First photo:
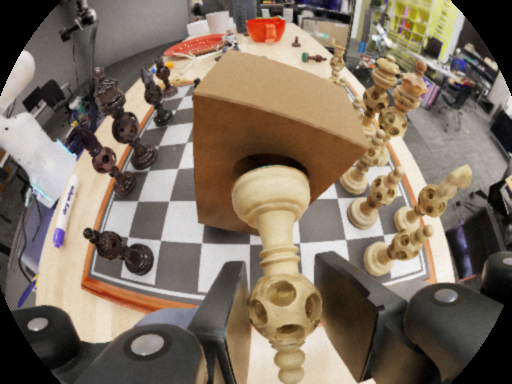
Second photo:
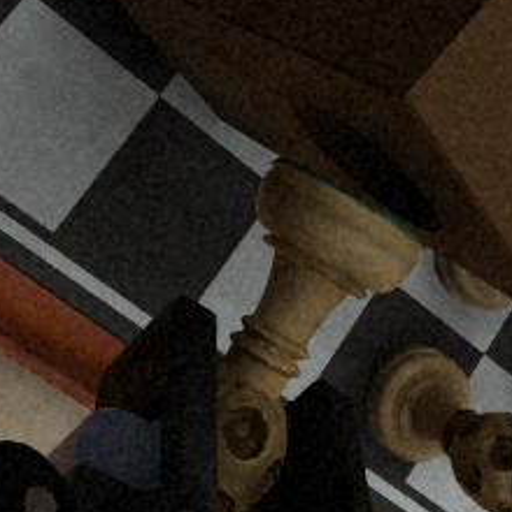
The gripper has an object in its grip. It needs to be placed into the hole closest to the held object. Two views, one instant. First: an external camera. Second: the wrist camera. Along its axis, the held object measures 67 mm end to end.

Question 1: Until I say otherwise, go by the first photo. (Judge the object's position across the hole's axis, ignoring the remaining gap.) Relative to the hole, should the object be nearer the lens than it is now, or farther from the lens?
Farther
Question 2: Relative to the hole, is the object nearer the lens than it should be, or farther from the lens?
Nearer
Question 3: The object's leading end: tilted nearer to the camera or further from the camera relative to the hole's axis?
further
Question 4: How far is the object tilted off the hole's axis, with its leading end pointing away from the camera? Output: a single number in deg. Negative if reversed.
3
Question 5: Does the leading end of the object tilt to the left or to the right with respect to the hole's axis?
left
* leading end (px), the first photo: (270, 189)
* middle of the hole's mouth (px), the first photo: (270, 181)
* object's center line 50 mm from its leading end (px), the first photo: (289, 332)
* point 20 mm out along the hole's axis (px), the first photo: (265, 226)
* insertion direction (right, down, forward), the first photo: [0.12, -0.85, 0.51]
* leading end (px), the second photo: (349, 199)
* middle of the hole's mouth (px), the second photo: (362, 165)
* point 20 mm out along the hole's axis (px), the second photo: (284, 254)
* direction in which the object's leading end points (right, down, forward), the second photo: [0.50, -0.83, 0.25]
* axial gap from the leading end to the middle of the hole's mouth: 6.6 mm
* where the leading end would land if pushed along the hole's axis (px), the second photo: (375, 170)
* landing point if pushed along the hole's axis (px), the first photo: (271, 175)
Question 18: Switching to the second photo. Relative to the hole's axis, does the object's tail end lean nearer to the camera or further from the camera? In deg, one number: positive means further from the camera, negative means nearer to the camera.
4
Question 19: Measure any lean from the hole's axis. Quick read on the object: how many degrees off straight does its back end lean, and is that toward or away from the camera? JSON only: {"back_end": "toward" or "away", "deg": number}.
{"back_end": "away", "deg": 4}
